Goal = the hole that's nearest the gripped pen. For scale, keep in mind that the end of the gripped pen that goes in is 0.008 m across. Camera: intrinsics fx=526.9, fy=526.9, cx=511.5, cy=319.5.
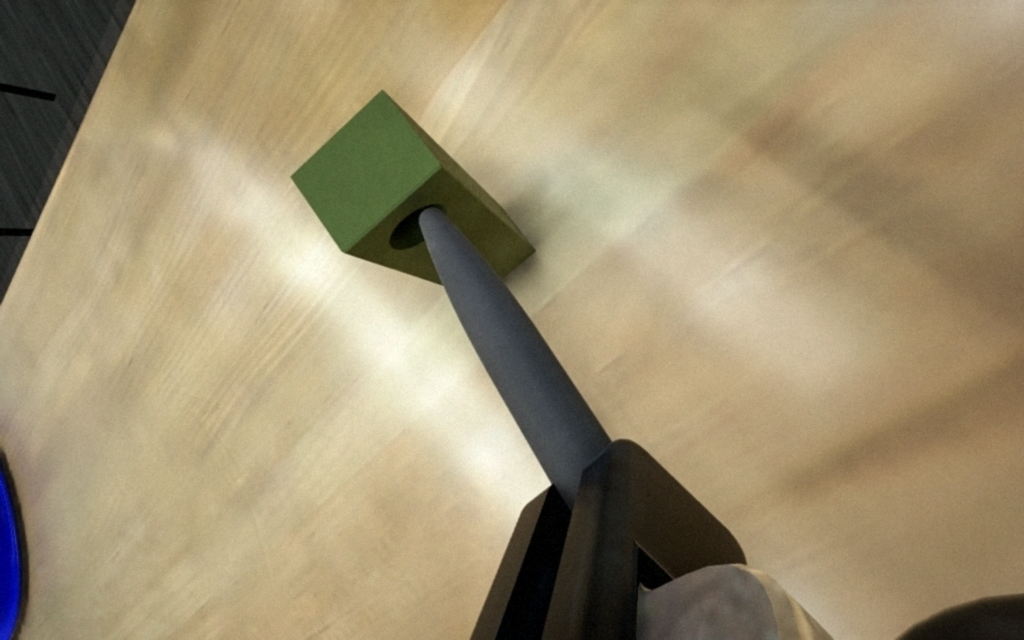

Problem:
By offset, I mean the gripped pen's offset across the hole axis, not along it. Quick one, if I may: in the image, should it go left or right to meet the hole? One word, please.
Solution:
left
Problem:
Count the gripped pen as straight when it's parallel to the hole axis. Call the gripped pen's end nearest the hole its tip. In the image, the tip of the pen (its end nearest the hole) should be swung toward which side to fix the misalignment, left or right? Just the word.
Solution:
left
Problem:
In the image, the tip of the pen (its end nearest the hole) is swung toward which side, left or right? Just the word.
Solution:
right
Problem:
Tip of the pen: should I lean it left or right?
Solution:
Left.
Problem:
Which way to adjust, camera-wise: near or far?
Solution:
Far.
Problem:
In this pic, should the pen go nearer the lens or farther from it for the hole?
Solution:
Farther
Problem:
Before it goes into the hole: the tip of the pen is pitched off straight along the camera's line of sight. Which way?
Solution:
Away from the lens
